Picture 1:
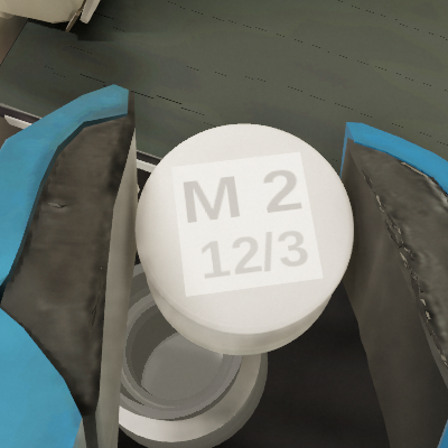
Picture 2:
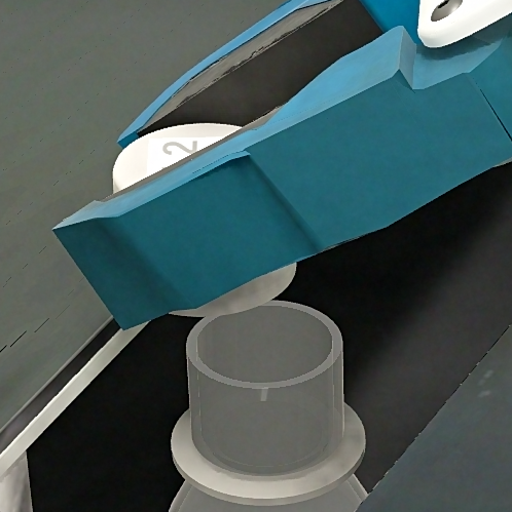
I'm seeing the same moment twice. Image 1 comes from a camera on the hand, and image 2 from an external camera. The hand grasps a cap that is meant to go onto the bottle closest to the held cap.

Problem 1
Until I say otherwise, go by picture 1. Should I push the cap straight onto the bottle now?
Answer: Not yet. Shift the cap 16.4 mm to the left and 15.4 mm toward the bottom of the picture. Then slide it straight on.
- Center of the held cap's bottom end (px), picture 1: (241, 257)
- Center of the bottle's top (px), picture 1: (166, 335)
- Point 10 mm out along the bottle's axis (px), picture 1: (162, 328)
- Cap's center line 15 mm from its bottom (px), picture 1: (243, 239)
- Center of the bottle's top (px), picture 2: (264, 343)
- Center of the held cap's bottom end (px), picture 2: (205, 266)
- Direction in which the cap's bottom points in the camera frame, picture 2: [0.03, 0.85, 0.52]
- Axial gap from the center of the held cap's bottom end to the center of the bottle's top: 9.1 mm
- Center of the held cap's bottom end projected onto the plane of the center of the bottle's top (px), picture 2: (207, 299)
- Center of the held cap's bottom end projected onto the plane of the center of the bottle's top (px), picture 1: (240, 267)
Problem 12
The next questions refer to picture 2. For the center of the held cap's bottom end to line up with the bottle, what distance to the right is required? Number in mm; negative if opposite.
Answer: 12.4
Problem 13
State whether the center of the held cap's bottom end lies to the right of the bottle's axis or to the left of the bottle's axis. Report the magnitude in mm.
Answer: 12.4 mm left
